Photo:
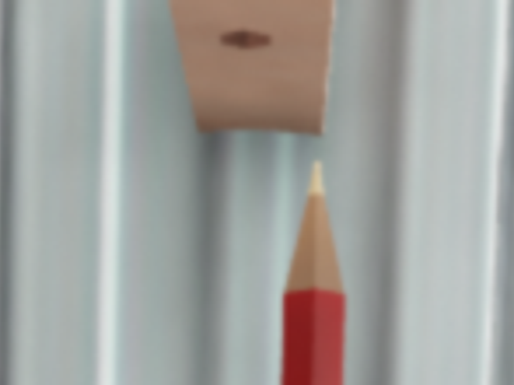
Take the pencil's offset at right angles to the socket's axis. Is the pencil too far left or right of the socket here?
right
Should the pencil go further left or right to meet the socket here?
left
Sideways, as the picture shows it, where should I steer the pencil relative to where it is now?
Further left
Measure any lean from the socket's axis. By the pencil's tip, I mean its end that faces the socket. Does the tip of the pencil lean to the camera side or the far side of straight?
It leans to the far side, by 7.3°.
